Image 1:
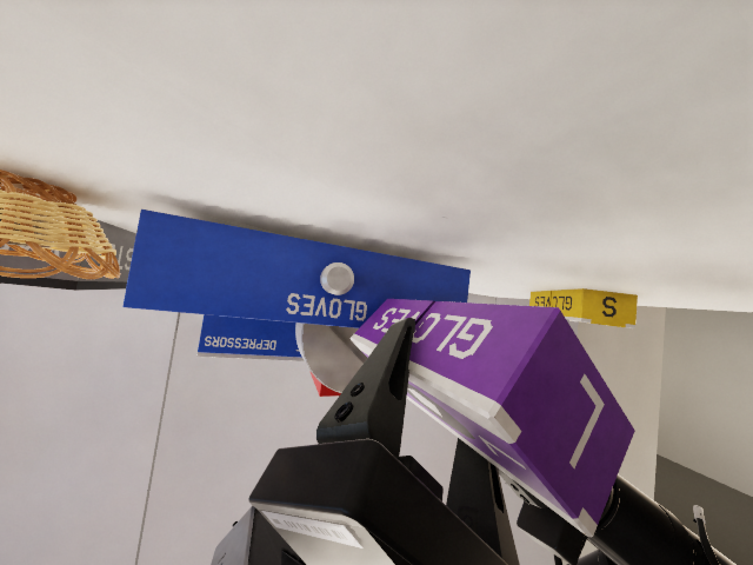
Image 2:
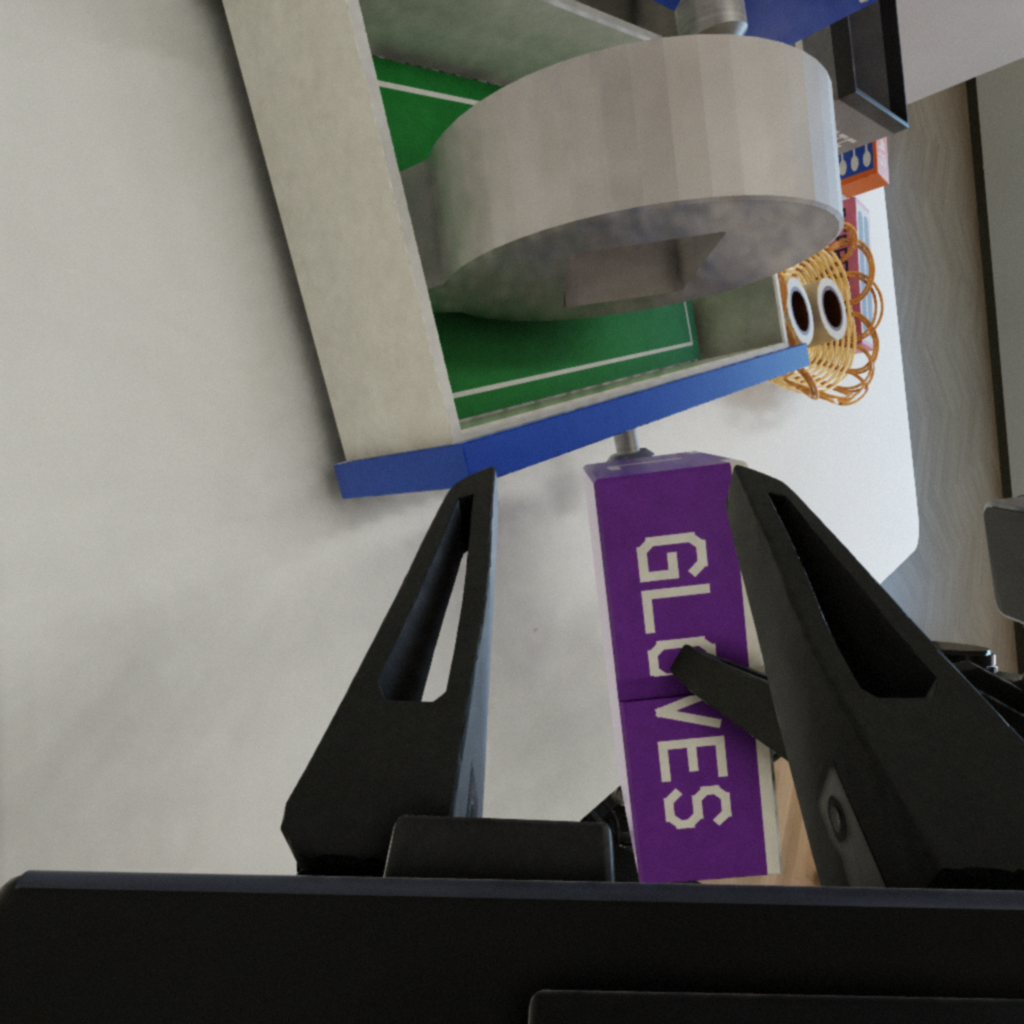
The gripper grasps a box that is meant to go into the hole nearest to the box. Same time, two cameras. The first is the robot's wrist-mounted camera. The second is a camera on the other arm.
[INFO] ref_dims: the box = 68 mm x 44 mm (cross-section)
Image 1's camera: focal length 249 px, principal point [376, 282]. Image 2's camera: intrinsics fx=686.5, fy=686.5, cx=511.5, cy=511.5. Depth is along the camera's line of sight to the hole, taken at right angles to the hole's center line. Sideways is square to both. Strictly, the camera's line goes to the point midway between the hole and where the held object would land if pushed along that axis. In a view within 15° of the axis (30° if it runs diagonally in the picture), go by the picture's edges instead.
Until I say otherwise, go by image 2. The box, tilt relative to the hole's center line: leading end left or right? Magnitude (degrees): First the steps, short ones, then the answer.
Leading end at [652, 463]
50 mm back along its center line: [667, 607]
If it were straight, that would be at [668, 609]
The difference has a component of 1.0 px left
At about 3.0 px/mm, that's 1.0 / 3.0 = 0.3 mm
Its rear end leans asin(0.3 / 50) = 0° that way
Final answer: 0°

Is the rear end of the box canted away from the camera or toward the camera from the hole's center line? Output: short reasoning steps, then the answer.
Leading end at [652, 463]
50 mm back along its center line: [667, 607]
If it were straight, that would be at [668, 609]
The difference has a component of 1.8 px away from the camera
At about 0.68 px/mm, that's 1.8 / 0.68 = 2.6 mm
Its rear end leans asin(2.6 / 50) = 3° that way, so its leading end points toward the camera
Final answer: Away
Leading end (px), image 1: [395, 347]
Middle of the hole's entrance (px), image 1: [364, 332]
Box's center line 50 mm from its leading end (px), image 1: [433, 363]
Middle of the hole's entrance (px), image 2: [632, 275]
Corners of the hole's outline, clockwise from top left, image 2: [566, 254], [727, 231], [681, 291], [563, 307]
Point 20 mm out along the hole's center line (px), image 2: [639, 336]
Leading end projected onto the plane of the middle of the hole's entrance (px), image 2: [631, 274]
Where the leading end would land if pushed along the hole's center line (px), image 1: [365, 332]
